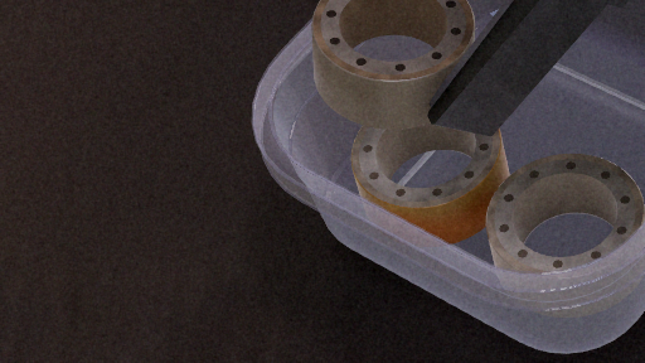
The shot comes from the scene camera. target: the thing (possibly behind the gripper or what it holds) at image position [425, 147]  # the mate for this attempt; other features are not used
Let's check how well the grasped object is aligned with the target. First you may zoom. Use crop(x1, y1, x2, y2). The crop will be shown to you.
crop(210, 0, 520, 310)
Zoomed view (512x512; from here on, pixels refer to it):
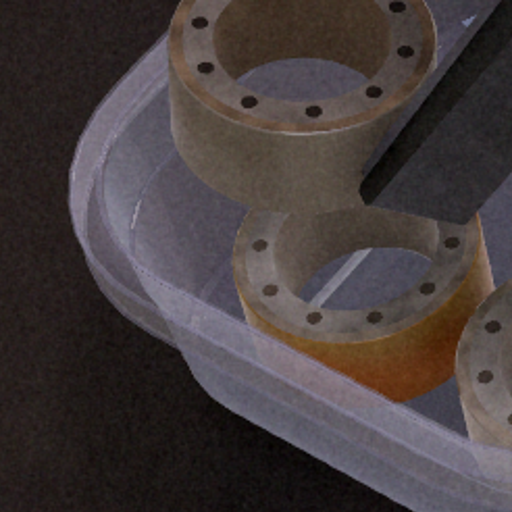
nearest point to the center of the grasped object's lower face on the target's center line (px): (320, 113)
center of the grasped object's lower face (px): (302, 119)
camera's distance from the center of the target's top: 57.0 cm
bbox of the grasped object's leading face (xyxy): [171, 28, 434, 215]
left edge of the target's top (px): (232, 277)
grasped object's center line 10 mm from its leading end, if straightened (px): (291, 77)
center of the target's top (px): (355, 244)
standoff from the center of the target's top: 0.032 m
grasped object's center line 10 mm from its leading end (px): (302, 74)

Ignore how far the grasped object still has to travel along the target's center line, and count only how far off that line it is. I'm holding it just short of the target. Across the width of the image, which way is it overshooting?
To the left.

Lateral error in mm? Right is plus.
-3 mm

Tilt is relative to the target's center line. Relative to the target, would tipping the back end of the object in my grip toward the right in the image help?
No
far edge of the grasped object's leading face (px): (278, 29)

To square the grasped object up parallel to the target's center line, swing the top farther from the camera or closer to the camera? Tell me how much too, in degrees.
1 deg closer

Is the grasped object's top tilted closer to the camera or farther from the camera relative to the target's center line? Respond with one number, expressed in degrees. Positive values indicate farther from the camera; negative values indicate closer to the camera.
1
